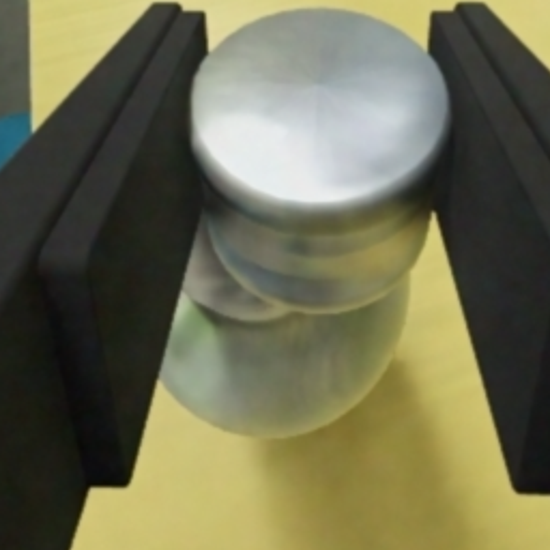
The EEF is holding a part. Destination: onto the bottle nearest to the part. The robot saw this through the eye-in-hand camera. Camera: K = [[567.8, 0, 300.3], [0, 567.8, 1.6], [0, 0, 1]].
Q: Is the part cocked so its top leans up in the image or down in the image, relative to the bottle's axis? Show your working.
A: Leading end at (317, 203)
20 mm back along its center line: (318, 99)
If it were straight, that would be at (318, 157)
The difference has a component of 61.5 px up in the image
At about 9.06 px/mm, that's 61.5 / 9.06 = 6.8 mm
Its top leans asin(6.8 / 20) = 20° that way, so its leading end points down in the image
Final answer: Up

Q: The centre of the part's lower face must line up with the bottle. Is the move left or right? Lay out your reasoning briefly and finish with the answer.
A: Leading end at (317, 203), bottle at (243, 205)
Gap along the axis ≈ 7.7 mm
Pushed straight on, it lands at (317, 215)
Its miss has a component of 74.2 px right
Scale that way ≈ 6.92 px/mm
Offset = 74.2 / 6.92 = 10.7 mm
Final answer: Left

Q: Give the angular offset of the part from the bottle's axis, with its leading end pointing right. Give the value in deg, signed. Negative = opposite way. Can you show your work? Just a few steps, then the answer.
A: Leading end at (317, 203)
20 mm back along its center line: (318, 99)
If it were straight, that would be at (318, 157)
The difference has a component of 0.9 px right
At about 9.4 px/mm, that's 0.9 / 9.4 = 0.1 mm
Its top leans asin(0.1 / 20) = 0° that way
Final answer: 0

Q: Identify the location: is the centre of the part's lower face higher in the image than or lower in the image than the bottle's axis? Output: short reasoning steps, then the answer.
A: Leading end at (317, 203), bottle at (243, 205)
Gap along the axis ≈ 7.7 mm
Pushed straight on, it lands at (317, 215)
Its miss has a component of 10.1 px down in the image
Scale that way ≈ 7.22 px/mm
Offset = 10.1 / 7.22 = 1.4 mm
Final answer: Lower

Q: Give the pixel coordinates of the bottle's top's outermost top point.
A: (248, 116)

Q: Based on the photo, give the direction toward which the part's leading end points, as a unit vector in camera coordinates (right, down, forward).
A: [0.02, 0.79, 0.61]

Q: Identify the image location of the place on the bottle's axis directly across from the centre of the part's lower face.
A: (237, 192)

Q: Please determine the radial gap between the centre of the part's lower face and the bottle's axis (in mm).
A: 10.8 mm
